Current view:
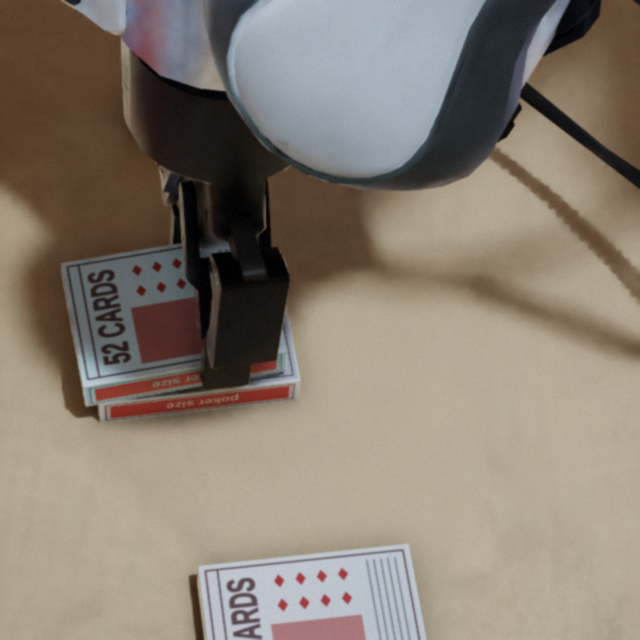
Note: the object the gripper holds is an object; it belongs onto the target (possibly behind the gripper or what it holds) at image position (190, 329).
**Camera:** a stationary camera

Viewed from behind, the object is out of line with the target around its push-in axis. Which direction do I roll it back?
Clockwise
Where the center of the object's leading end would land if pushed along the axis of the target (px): (173, 331)
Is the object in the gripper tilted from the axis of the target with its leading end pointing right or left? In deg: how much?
Right, 2.4°
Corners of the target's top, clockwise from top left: (81, 279), (278, 258), (301, 380), (97, 404)
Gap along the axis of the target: 3.0 mm
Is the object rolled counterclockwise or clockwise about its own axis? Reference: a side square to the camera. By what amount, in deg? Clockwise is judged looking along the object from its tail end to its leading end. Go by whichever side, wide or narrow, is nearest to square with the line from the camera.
Counterclockwise, 6.6°
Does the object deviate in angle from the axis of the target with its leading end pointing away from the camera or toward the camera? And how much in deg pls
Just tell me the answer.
Away, 0.2°
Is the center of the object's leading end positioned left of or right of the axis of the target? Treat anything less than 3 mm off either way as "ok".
Left
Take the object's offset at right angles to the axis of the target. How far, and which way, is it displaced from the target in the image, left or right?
7.4 mm left
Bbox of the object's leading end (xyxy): [63, 251, 287, 407]
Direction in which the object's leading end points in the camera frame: [-0.02, 0.53, 0.85]
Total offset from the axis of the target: 7.5 mm
